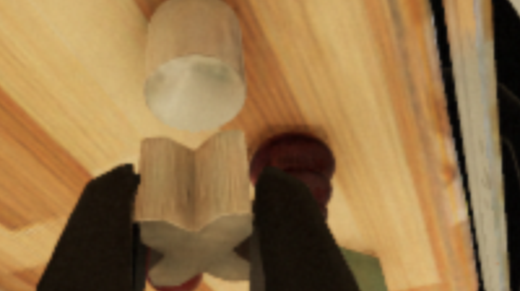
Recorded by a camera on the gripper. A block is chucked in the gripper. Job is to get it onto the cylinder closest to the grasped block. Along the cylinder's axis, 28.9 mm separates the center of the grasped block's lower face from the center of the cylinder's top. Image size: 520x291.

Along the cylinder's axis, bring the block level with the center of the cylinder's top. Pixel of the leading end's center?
[196, 92]
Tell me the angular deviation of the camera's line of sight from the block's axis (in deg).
46°
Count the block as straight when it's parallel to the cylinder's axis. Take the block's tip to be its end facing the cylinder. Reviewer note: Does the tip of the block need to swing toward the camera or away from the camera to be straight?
The tip needs to swing 3° toward the camera.
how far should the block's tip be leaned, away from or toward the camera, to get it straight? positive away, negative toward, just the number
-3°
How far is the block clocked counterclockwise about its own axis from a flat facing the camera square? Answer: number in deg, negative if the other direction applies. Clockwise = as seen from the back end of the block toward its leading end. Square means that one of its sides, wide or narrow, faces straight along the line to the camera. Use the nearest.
6
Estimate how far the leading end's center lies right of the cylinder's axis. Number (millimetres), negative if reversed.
0.3
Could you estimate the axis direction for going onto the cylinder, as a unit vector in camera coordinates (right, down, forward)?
[-0.01, -0.79, 0.61]
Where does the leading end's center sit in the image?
[197, 171]
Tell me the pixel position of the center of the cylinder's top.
[195, 96]
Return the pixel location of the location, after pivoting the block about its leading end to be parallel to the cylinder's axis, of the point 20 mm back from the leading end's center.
[198, 240]
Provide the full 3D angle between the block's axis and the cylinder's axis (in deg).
3°
